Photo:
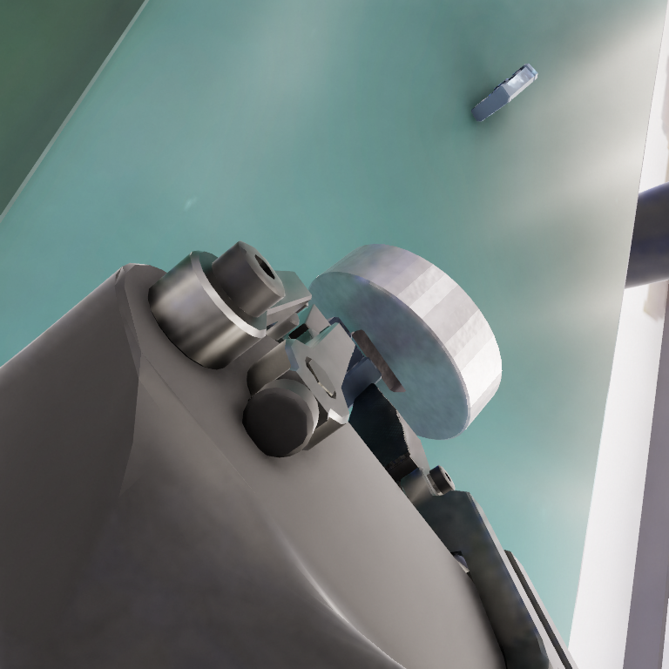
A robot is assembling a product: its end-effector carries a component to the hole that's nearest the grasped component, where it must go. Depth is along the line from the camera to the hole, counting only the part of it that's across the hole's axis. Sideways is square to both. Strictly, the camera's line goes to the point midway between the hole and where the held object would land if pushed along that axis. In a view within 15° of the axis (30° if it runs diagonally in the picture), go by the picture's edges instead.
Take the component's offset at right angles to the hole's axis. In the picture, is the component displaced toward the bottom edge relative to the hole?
No
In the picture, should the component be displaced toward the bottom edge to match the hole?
Yes
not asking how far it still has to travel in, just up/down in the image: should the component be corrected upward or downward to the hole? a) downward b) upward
a
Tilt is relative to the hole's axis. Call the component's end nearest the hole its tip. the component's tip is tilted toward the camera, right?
yes
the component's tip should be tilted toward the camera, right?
no
